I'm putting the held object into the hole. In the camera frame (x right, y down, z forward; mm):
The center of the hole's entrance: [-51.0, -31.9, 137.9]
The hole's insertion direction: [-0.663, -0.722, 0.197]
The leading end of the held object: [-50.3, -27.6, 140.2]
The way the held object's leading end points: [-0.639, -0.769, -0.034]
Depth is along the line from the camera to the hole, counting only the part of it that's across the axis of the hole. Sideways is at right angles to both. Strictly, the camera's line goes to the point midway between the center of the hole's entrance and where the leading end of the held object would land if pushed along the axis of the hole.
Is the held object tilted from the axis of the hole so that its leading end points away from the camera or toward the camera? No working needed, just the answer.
toward

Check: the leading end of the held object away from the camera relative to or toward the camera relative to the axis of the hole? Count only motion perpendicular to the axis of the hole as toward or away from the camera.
away

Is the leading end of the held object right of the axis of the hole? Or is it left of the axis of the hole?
left
